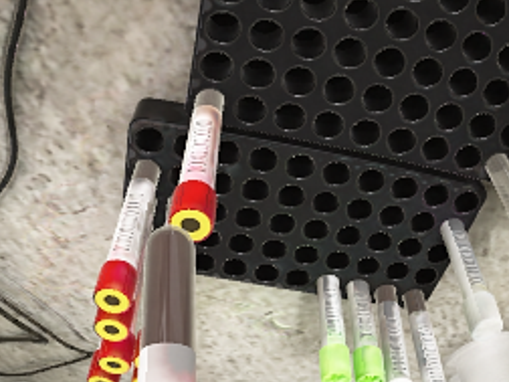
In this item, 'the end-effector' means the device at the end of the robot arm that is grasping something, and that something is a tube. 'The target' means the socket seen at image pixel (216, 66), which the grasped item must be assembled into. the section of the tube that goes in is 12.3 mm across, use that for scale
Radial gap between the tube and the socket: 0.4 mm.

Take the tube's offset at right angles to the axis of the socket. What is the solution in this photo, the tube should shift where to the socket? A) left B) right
B
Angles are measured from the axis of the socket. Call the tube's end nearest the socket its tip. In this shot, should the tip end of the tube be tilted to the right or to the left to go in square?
It should be tilted to the right.
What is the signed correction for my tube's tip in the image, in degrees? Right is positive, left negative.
7.0°
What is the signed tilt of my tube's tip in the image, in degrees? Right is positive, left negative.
-7.0°
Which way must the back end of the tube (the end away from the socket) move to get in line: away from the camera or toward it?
Toward it
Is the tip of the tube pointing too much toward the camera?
Yes
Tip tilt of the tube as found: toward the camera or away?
As found, the tip is tilted 9.7° toward the camera.
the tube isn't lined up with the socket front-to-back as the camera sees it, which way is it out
forward, toward the camera
